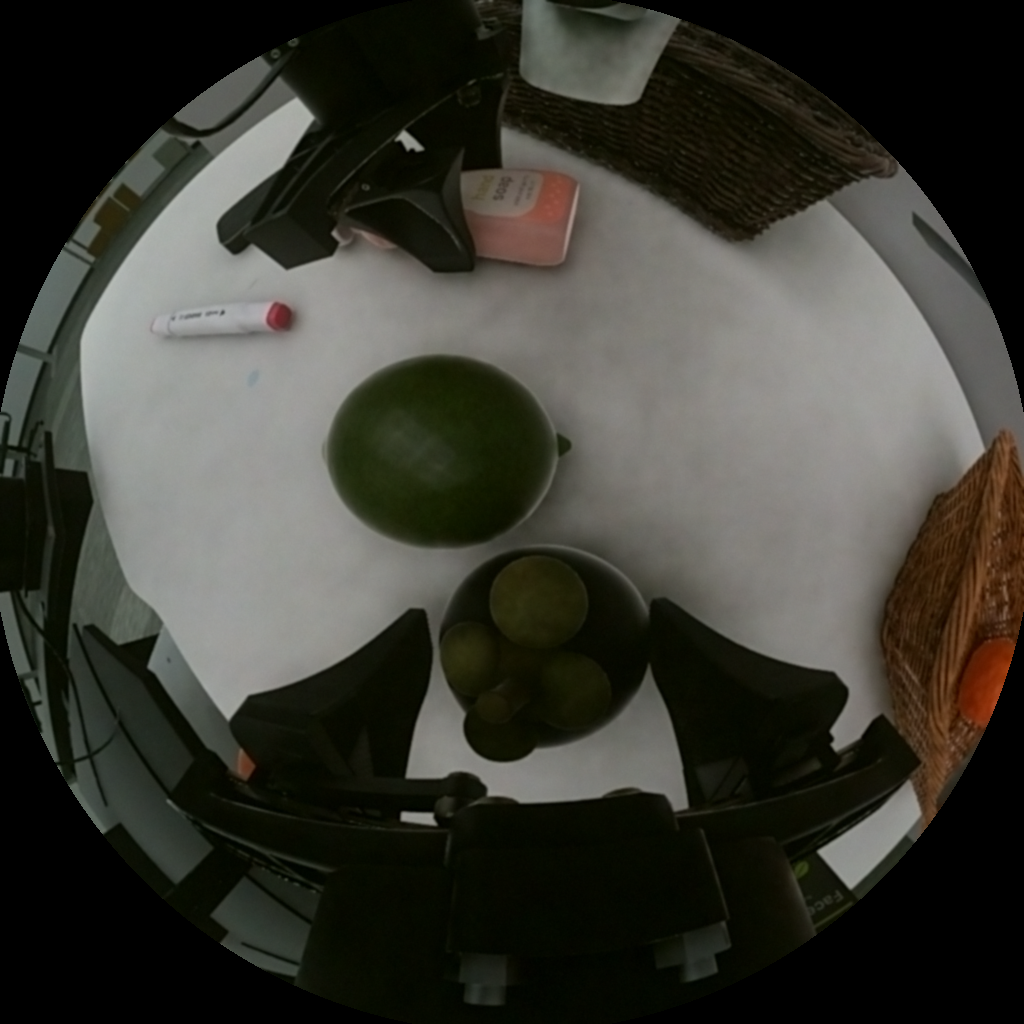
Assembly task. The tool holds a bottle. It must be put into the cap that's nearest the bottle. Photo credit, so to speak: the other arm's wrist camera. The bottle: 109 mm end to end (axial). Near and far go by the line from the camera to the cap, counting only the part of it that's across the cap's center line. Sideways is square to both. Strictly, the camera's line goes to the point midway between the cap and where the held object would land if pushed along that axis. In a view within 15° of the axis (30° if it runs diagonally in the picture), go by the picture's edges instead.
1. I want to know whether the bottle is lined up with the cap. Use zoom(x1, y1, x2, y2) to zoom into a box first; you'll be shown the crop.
zoom(290, 160, 390, 260)
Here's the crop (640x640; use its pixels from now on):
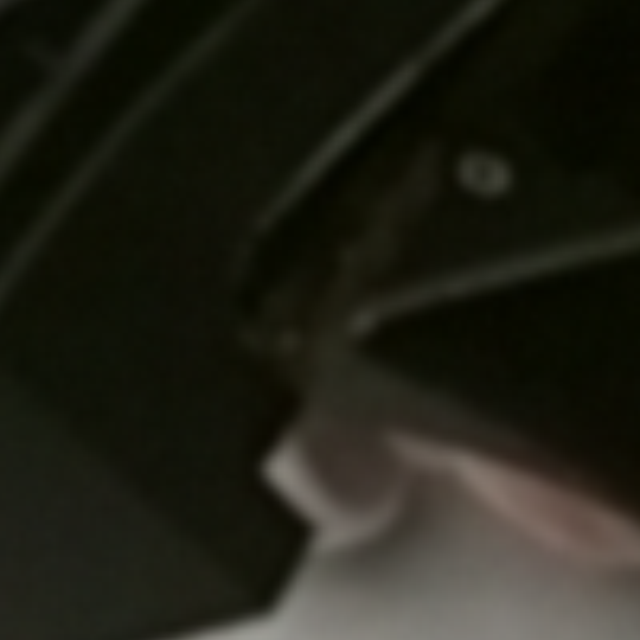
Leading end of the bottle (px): (434, 360)
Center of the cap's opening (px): (346, 383)
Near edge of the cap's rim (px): (285, 402)
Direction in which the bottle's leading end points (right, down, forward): [-0.97, -0.22, 0.05]
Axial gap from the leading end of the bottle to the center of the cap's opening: 7.2 mm
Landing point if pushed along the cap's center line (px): (357, 382)
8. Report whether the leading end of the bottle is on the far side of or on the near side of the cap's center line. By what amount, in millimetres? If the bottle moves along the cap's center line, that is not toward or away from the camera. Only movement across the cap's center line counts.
Far side, 2.2 mm
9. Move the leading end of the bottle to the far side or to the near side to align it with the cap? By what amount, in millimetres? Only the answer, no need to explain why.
Near side, 2.2 mm
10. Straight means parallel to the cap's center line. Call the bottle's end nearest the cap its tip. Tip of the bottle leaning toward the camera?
No
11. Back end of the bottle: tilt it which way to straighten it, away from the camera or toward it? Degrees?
Away from the camera, 12°
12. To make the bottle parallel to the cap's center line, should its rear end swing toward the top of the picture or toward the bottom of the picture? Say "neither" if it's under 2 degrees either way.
Up
